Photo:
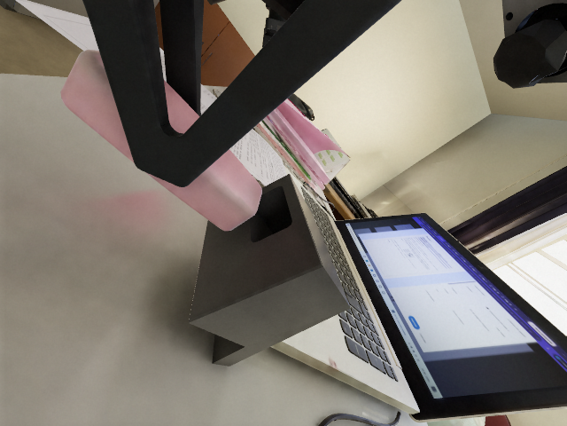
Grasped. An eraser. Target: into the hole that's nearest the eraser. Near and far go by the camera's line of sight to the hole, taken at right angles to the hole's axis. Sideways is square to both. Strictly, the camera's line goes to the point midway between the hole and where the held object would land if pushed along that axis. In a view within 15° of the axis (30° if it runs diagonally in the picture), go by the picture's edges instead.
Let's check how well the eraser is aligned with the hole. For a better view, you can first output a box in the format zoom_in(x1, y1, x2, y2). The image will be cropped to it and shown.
zoom_in(70, 0, 410, 340)
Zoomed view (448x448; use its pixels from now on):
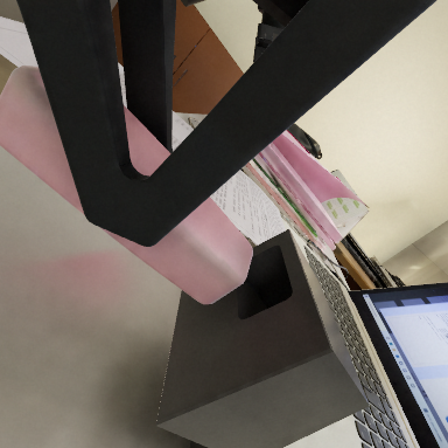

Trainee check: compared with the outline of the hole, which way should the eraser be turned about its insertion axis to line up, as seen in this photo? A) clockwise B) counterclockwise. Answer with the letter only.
B
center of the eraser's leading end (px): (234, 278)

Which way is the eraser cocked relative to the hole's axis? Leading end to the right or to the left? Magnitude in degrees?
7 degrees right

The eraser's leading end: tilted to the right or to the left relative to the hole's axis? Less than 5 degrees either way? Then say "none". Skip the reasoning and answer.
right
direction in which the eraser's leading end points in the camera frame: [0.62, 0.65, 0.44]
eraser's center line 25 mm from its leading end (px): (171, 218)
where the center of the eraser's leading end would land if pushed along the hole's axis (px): (245, 291)

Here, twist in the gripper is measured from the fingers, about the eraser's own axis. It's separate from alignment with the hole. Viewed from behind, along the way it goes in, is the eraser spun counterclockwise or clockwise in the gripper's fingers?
clockwise

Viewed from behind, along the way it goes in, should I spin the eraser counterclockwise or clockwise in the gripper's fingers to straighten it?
counterclockwise
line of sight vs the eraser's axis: 71 degrees
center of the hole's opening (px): (261, 278)

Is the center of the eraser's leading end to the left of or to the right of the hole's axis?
left

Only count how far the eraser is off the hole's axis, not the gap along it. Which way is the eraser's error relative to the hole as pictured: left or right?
Left

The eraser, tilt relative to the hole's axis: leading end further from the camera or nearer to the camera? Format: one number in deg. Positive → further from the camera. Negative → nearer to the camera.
-13

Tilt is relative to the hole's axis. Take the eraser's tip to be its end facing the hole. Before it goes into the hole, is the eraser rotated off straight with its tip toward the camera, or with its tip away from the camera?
It's rotated with its tip toward the camera.
